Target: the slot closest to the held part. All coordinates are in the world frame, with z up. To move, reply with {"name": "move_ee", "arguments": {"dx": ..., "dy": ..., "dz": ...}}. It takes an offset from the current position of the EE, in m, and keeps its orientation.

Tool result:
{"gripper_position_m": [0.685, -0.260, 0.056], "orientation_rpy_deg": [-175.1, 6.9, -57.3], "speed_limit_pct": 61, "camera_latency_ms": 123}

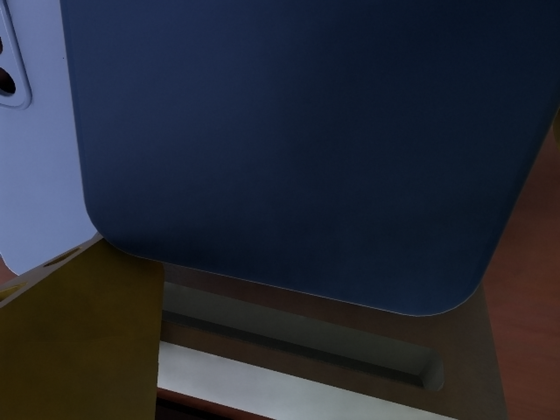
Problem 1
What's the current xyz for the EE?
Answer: [0.685, -0.260, 0.056]
